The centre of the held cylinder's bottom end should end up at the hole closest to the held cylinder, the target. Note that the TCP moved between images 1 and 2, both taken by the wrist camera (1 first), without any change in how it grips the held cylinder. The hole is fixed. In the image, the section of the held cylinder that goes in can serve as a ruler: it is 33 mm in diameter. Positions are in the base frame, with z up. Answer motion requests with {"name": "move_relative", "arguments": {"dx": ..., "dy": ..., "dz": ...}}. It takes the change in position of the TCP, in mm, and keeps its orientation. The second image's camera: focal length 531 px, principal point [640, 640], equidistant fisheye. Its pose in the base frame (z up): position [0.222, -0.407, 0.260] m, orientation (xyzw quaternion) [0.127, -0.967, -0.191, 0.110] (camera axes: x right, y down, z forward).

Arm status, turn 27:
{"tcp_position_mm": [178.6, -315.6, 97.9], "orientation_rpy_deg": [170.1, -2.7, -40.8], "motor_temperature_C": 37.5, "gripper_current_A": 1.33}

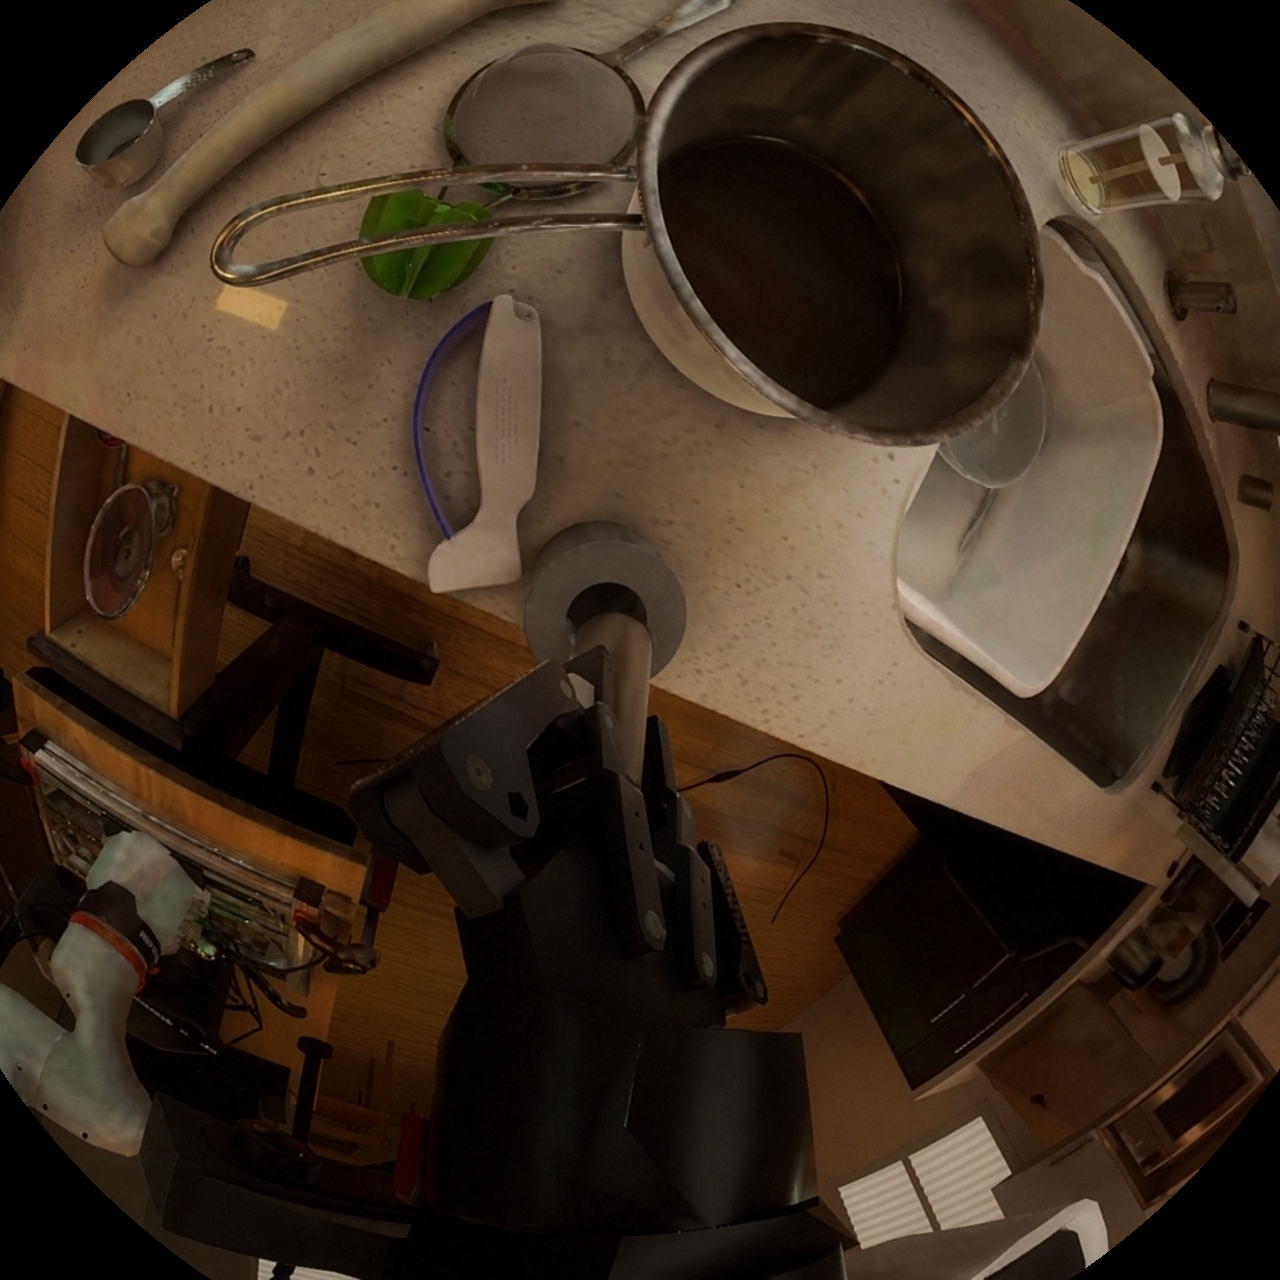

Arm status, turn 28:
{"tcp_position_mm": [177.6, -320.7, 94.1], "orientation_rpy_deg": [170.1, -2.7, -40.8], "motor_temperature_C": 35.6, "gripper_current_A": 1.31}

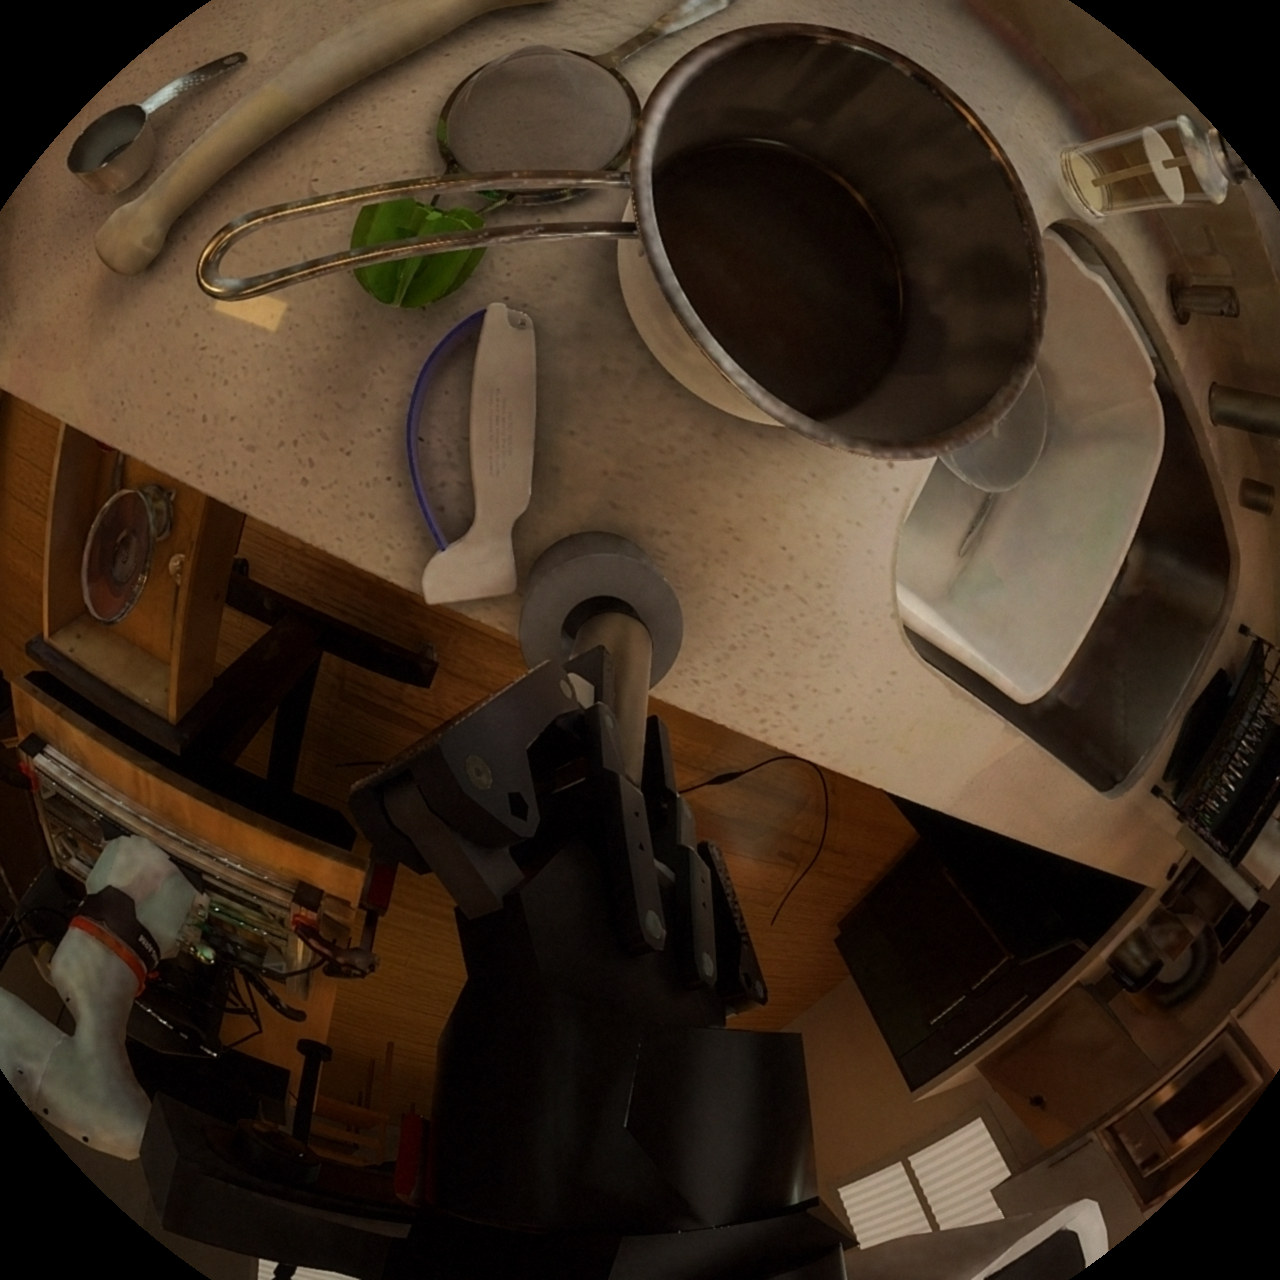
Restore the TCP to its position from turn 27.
{"name": "move_relative", "arguments": {"dx": 1.0, "dy": 5.1, "dz": 3.8}}
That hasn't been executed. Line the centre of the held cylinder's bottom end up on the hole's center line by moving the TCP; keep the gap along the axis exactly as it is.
{"name": "move_relative", "arguments": {"dx": 3.4, "dy": 2.3, "dz": 0.0}}
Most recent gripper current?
1.31 A
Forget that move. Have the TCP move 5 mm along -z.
{"name": "move_relative", "arguments": {"dx": 0.0, "dy": 0.0, "dz": -5.0}}
